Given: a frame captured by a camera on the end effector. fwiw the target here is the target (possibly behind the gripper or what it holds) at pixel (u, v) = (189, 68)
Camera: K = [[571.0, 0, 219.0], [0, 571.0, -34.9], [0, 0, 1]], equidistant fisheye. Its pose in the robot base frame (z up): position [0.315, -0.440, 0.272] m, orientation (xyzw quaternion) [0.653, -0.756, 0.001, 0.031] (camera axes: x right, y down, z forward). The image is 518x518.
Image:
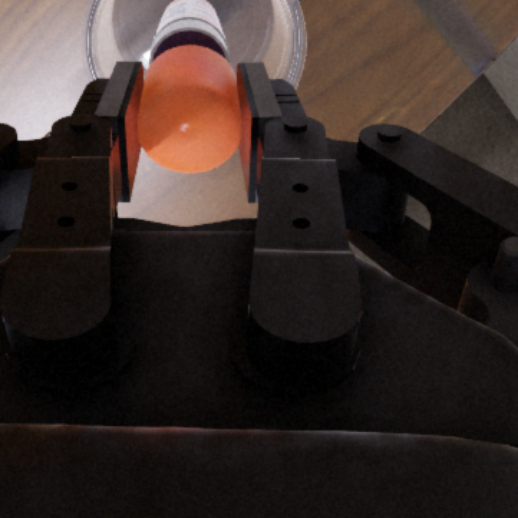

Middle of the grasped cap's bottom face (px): (190, 87)
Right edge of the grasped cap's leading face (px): (237, 87)
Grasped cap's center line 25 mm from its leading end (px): (189, 133)
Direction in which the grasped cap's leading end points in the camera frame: [-0.04, -0.26, 0.97]
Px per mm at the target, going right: 3.3
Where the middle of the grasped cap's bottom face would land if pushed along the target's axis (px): (190, 80)
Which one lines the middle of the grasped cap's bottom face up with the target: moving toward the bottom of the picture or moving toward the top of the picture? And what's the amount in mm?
Up, 3.9 mm
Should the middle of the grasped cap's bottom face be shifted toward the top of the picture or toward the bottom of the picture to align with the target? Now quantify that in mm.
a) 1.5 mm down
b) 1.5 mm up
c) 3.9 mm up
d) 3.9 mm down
c
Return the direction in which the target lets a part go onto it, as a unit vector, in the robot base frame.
[0.00, 0.00, -1.00]
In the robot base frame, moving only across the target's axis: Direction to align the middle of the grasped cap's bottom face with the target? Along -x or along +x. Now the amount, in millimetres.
+x, 3.9 mm
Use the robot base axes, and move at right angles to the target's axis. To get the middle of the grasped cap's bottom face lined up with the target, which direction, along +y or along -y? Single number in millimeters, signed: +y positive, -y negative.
-0.2
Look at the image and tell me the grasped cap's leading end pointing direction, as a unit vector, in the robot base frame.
[0.21, -0.04, -0.98]
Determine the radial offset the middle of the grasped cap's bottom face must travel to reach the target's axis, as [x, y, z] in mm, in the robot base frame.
[3.9, -0.2, 0.0]
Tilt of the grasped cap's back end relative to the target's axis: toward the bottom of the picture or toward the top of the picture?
Down
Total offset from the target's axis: 3.9 mm
